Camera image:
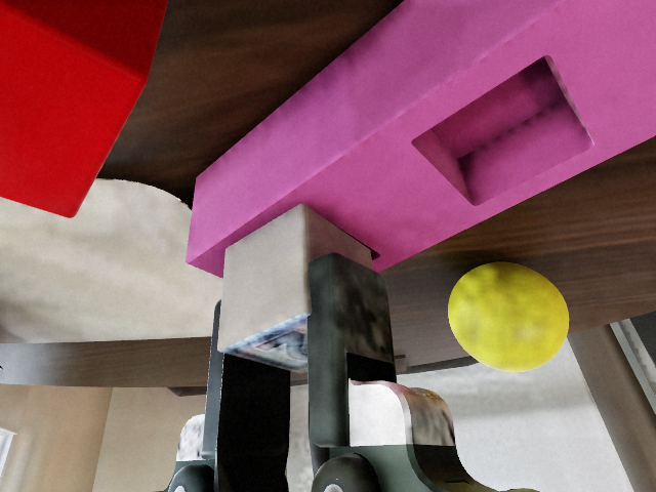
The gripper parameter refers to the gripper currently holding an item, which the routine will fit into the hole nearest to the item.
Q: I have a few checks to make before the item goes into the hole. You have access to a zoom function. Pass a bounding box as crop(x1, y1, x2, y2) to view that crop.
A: crop(200, 120, 490, 410)
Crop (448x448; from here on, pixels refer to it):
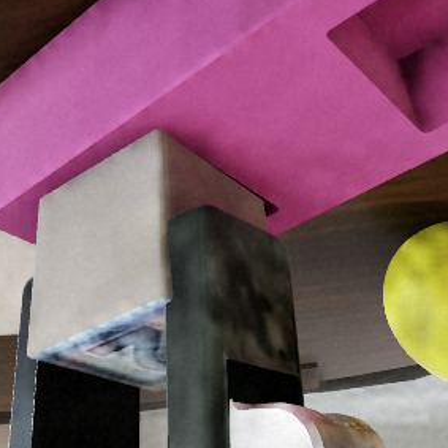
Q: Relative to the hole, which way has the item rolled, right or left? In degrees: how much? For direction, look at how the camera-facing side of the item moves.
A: 2° right
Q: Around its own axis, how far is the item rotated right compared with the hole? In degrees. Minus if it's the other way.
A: 2
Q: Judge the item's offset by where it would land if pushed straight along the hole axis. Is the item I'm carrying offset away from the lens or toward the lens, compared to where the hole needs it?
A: It's offset toward the lens.
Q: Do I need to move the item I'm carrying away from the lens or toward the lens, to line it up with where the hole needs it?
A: I need to move it away from the lens.
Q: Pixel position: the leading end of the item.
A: [154, 198]
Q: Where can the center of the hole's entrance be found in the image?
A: [168, 210]
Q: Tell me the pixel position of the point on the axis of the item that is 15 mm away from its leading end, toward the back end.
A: [158, 275]
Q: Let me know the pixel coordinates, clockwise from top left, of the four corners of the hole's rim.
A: [50, 212], [167, 135], [281, 209], [168, 267]
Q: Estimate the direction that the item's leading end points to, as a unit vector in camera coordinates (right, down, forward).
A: [-0.08, -0.82, 0.56]
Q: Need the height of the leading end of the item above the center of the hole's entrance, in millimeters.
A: 0.8
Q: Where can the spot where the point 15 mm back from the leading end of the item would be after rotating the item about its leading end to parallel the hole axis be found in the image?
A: [157, 274]
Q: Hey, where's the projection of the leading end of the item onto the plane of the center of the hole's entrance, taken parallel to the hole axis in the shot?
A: [153, 194]
